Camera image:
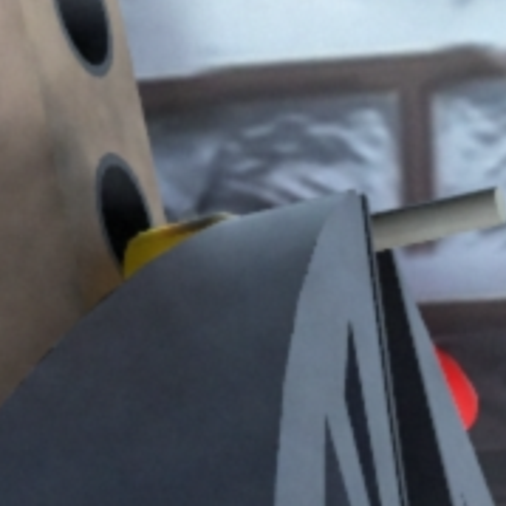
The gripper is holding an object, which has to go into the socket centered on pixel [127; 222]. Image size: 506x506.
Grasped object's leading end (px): (149, 285)
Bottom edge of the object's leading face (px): (163, 337)
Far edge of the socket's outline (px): (148, 218)
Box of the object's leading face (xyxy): [121, 234, 176, 337]
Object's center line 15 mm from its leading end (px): (332, 241)
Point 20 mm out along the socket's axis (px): (370, 159)
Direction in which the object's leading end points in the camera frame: [-0.87, 0.20, 0.45]
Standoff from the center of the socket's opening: 2.8 mm
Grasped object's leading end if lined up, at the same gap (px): (159, 214)
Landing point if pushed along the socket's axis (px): (116, 294)
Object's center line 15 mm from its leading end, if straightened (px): (339, 239)
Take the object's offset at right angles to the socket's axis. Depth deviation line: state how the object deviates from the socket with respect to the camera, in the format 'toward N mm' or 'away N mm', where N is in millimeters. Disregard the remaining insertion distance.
toward 5.9 mm
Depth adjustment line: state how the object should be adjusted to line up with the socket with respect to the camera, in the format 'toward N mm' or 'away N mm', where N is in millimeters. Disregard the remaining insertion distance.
away 5.9 mm
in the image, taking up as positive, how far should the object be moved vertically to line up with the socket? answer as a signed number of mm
+5.1 mm
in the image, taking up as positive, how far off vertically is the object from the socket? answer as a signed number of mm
-5.1 mm
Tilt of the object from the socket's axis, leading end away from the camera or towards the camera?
Away
